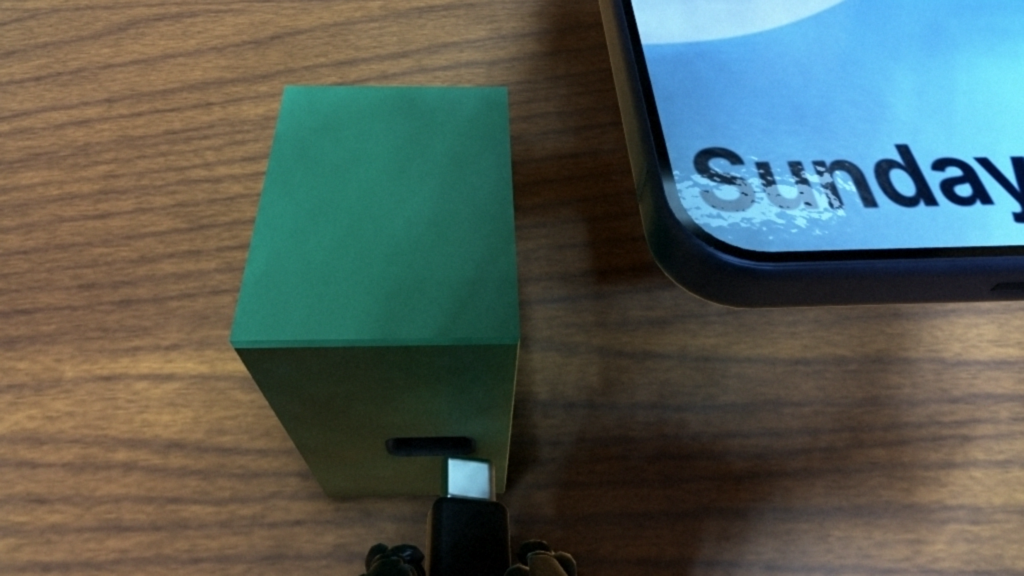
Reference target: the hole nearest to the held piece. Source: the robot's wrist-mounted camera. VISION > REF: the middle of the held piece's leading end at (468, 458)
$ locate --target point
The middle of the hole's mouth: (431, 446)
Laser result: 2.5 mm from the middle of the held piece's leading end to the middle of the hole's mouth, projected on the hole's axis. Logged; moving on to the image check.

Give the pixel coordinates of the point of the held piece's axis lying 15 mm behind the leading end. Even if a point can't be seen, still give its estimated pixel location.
(468, 555)
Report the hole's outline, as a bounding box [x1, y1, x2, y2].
[387, 436, 472, 456]
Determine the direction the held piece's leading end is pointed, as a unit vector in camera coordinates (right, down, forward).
[-0.05, -0.72, 0.69]
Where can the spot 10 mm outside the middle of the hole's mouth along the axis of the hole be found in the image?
(429, 511)
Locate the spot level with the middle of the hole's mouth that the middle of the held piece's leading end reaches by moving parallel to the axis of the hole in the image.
(467, 442)
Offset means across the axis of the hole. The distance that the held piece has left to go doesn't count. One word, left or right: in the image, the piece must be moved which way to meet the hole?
left
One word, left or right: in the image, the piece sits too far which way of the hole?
right
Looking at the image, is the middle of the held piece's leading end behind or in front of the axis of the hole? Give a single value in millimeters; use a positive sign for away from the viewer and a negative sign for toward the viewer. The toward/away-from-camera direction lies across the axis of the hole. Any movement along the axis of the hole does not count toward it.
-1.7
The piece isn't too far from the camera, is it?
No, it isn't.
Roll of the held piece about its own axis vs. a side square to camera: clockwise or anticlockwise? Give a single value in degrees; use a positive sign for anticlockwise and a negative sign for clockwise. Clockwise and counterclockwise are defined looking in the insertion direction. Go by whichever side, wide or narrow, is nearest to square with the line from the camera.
-14
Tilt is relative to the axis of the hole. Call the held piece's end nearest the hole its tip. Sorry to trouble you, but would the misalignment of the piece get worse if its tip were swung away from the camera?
Yes
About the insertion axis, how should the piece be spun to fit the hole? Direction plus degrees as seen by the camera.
CCW 15°
